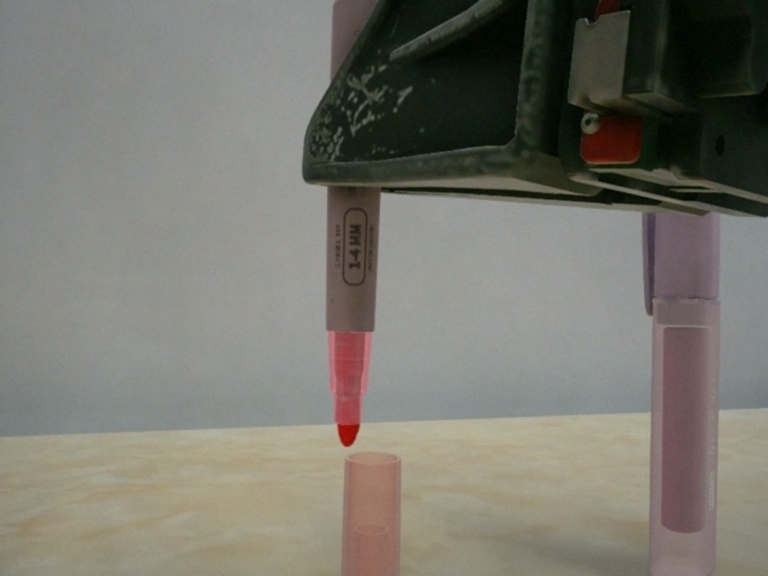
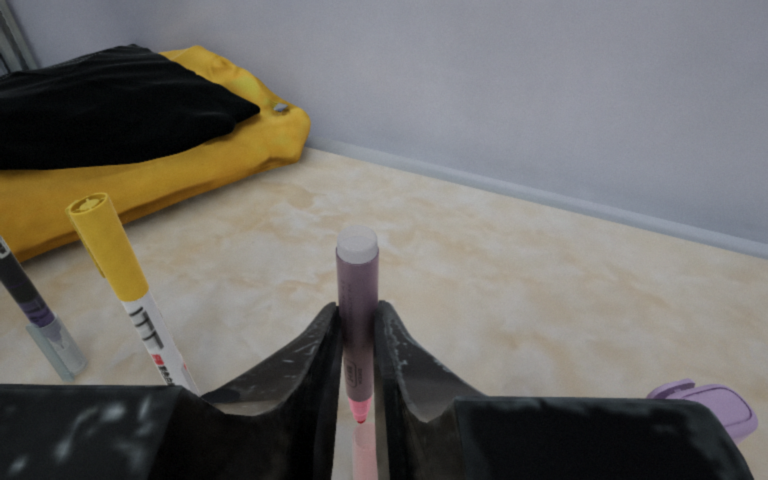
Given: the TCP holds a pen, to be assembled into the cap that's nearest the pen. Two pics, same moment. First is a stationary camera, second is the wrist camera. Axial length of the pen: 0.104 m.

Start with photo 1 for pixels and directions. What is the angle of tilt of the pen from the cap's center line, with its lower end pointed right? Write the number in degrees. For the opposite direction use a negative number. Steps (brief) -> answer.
Lower end at x=347, y=447
50 mm back along its center line: x=353, y=225
If it were straight, that would be at x=352, y=225
The difference has a component of 1.1 px right
At about 4.42 px/mm, that's 1.1 / 4.42 = 0.2 mm
Its back end leans asin(0.2 / 50) = 0° that way
Answer: 0
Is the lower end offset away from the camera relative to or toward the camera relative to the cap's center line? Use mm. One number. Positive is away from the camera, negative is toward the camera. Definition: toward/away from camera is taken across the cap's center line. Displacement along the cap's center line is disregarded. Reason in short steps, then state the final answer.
Photo 1: lower end at x=347, y=447, cap at x=373, y=457
Photo 2: lower end at x=360, y=421, cap at x=367, y=435
Let g be the gap along the axis, d the offset away from photo 1's camera, and s the offset to the right in photo 1
s ≈ -5.9 mm
In photo 1 it looks 2.1 mm out along the axis: 0.98 g + 0.22 d = 2.1
In photo 2 it looks -2.9 mm across the axis (right is positive): 0.66 d + 0.75 s = -2.9
Solving: g = 1.6 mm, d = 2.3 mm
Answer: 2.3
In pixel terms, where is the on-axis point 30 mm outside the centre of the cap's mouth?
x=376, y=322
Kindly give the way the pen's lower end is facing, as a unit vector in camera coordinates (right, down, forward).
[-0.03, 1.00, -0.01]
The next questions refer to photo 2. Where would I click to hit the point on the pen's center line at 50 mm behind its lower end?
x=359, y=353
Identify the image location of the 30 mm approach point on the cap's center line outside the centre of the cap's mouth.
x=367, y=398
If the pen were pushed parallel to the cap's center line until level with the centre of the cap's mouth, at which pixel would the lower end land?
x=360, y=423
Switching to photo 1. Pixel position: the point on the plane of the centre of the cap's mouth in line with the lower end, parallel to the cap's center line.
x=346, y=454
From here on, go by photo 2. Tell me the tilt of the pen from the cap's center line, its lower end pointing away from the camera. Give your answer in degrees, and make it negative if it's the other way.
1
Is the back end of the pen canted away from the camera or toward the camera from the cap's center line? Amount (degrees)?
toward, 1°
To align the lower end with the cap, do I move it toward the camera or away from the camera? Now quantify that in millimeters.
toward, 5.6 mm
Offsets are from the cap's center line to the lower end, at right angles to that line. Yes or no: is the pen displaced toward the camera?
No
